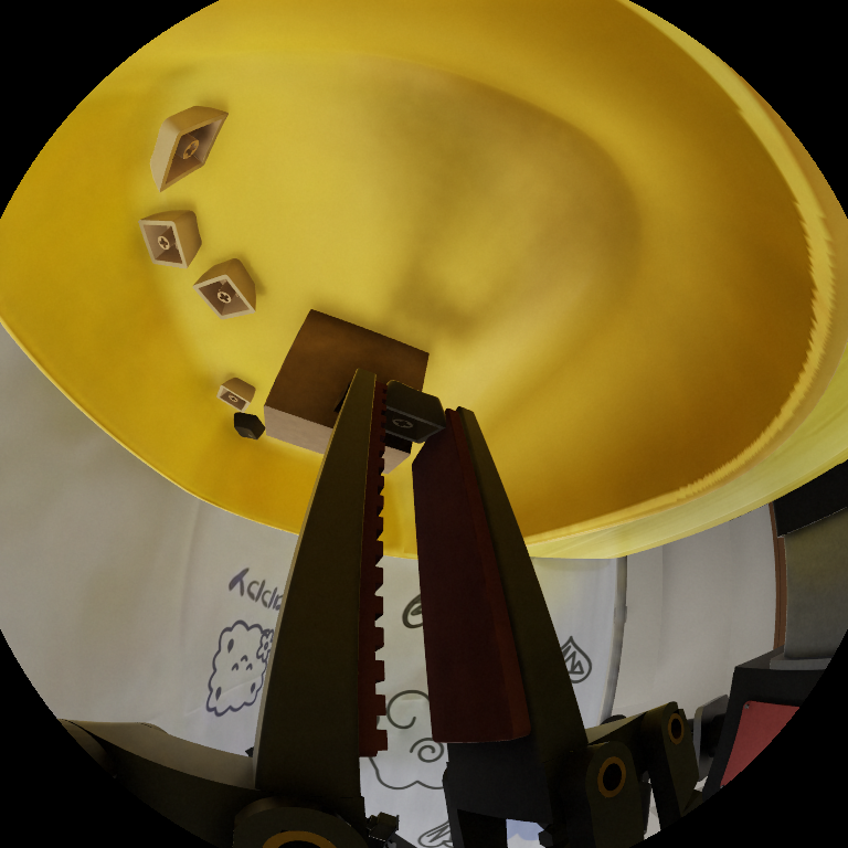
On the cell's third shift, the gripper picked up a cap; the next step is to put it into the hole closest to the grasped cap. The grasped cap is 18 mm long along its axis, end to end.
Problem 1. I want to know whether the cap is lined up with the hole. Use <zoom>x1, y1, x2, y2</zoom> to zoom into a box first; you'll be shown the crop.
<zoom>290, 340, 480, 530</zoom>
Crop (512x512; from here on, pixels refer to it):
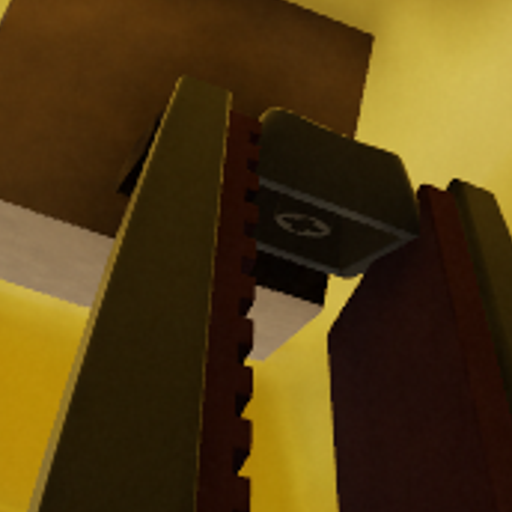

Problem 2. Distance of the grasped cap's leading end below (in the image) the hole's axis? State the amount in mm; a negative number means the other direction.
+4.8

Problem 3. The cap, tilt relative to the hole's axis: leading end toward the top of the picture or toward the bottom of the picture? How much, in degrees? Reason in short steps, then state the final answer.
Leading end at (281, 211)
10 mm back along its center line: (315, 186)
If it were straight, that would be at (315, 168)
The difference has a component of 16.5 px toward the bottom of the picture
At about 9.35 px/mm, that's 16.5 / 9.35 = 1.8 mm
Its rear end leans asin(1.8 / 10) = 10° that way, so its leading end points toward the top of the picture
So: Up, 10°

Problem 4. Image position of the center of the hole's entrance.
(212, 174)

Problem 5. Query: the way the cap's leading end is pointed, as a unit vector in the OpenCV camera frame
[-0.40, 0.22, 0.89]

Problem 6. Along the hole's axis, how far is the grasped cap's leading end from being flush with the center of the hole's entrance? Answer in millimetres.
3.8 mm

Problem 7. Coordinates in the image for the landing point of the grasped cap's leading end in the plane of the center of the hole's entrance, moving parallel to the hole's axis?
(270, 225)
